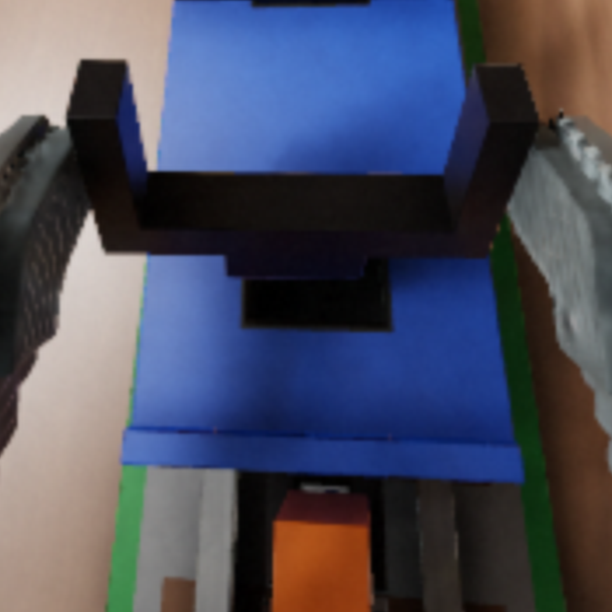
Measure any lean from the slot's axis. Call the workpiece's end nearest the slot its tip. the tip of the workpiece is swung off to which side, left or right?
left
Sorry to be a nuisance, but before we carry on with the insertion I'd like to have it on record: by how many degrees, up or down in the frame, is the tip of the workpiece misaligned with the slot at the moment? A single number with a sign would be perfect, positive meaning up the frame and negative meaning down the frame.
-18°
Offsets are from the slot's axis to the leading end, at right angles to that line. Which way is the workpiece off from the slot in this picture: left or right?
left
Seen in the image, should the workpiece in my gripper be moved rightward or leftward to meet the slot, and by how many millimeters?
Rightward, 2.6 mm
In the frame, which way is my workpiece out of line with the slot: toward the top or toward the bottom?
top
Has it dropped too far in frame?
No
